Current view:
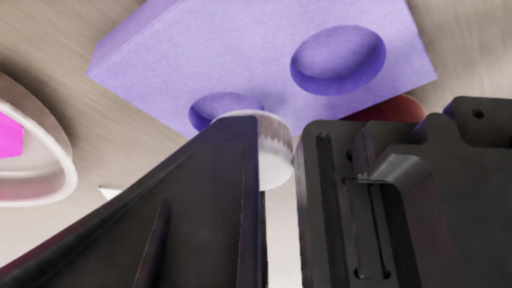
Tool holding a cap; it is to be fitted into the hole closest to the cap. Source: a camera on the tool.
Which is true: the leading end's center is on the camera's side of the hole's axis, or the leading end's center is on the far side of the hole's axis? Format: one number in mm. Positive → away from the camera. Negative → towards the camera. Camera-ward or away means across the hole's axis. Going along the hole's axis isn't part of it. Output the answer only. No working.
-7.7
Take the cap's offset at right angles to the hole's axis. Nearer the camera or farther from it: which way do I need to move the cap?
Farther from it.
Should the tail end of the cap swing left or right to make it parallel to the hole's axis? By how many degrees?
1 deg right
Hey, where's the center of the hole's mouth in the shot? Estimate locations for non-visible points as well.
[227, 118]
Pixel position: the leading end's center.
[249, 136]
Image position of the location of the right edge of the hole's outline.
[266, 119]
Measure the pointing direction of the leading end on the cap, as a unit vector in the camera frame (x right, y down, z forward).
[0.01, -0.83, 0.56]
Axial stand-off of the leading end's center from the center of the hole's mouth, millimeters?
13.7 mm
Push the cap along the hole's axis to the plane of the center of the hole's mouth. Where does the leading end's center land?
[249, 106]
